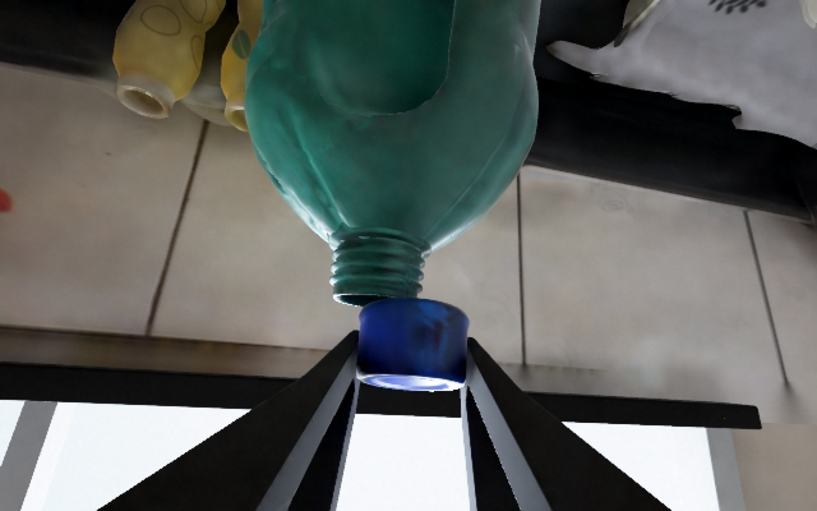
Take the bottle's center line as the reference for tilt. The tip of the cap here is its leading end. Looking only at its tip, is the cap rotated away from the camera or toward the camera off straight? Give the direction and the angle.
Away from the camera, 10°
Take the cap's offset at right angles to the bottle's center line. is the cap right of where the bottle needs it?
yes
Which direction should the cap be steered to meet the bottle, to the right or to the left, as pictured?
It should be steered to the left.
